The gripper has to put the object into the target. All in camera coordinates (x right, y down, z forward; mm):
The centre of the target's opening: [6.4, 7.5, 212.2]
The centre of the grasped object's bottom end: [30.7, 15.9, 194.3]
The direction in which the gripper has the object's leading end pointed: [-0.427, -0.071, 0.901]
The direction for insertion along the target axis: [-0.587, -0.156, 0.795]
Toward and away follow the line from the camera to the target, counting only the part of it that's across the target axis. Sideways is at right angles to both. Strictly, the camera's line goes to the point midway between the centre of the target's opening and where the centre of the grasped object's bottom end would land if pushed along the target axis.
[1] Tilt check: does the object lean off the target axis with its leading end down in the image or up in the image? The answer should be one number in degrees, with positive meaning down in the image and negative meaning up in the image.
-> 1.8

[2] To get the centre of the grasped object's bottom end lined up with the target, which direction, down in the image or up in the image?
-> Up

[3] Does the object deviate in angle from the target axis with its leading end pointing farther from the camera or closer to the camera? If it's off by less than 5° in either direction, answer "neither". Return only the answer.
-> Farther

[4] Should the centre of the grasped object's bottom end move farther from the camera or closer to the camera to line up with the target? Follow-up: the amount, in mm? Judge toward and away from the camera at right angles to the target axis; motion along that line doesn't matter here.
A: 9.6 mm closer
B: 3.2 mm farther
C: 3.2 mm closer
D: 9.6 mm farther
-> A
